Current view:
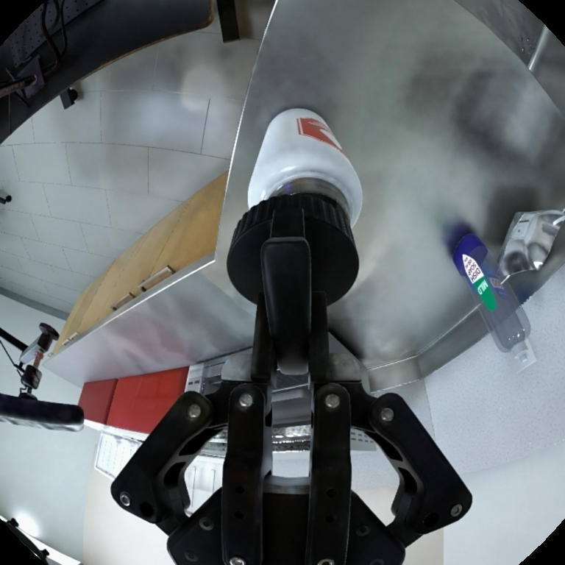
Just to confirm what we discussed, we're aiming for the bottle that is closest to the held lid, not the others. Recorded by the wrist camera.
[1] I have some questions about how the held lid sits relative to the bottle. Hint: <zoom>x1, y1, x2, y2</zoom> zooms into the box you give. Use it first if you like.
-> <zoom>170, 140, 440, 410</zoom>
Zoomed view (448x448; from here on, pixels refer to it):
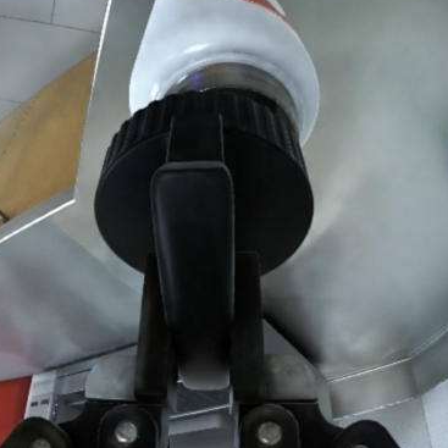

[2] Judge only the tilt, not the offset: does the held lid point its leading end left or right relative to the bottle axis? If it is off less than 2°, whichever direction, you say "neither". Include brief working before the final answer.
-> Leading end at (204, 179)
50 mm back along its center line: (203, 300)
If it were straight, that would be at (205, 302)
The difference has a component of 1.3 px left
At about 3.82 px/mm, that's 1.3 / 3.82 = 0.3 mm
Its rear end leans asin(0.3 / 50) = 0° that way
Answer: neither

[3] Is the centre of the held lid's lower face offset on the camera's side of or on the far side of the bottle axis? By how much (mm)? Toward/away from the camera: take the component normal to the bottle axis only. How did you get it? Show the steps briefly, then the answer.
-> Leading end at (204, 179), bottle at (229, 148)
Gap along the axis ≈ 26.6 mm
Pushed straight on, it lands at (203, 136)
Its miss has a component of 13.0 px towards the camera
Scale that way ≈ 2.06 px/mm
Offset = 13.0 / 2.06 = 6.3 mm
Answer: 6.3 mm to the camera's side
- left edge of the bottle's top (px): (157, 152)
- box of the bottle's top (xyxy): [159, 85, 300, 199]
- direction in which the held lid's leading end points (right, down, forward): [0.03, -0.72, 0.69]
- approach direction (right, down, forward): [0.02, -0.74, 0.67]
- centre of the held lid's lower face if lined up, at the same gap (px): (233, 191)
